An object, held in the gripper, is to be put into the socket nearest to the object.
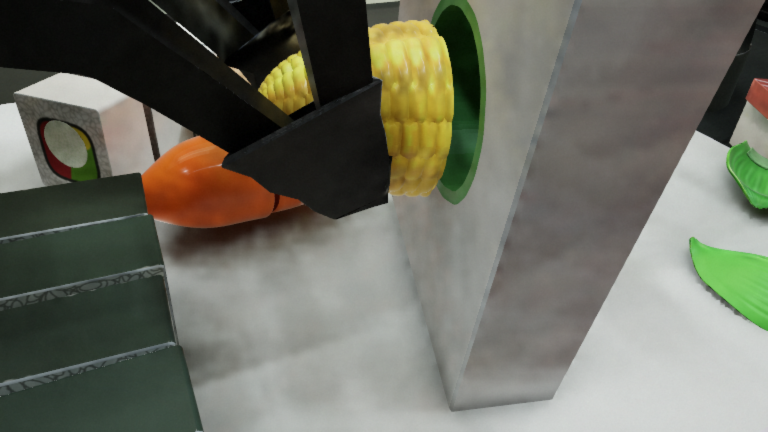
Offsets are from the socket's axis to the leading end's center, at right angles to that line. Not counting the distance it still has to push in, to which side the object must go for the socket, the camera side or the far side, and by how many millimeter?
To the camera side, 4 mm.
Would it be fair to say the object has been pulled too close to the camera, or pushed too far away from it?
pushed
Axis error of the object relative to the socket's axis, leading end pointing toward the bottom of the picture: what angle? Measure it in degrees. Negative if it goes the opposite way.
1
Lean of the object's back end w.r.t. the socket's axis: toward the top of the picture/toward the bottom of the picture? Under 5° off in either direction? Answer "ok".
ok
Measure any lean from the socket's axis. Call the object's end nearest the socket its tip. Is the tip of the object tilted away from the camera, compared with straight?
Yes
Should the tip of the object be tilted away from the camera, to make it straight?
No
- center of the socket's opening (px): (448, 98)
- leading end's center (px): (421, 108)
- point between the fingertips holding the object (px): (350, 151)
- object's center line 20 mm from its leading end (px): (337, 109)
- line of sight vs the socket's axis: 73°
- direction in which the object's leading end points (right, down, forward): [0.96, -0.05, 0.26]
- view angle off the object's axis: 71°
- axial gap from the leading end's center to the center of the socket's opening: 5 mm
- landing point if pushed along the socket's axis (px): (444, 107)
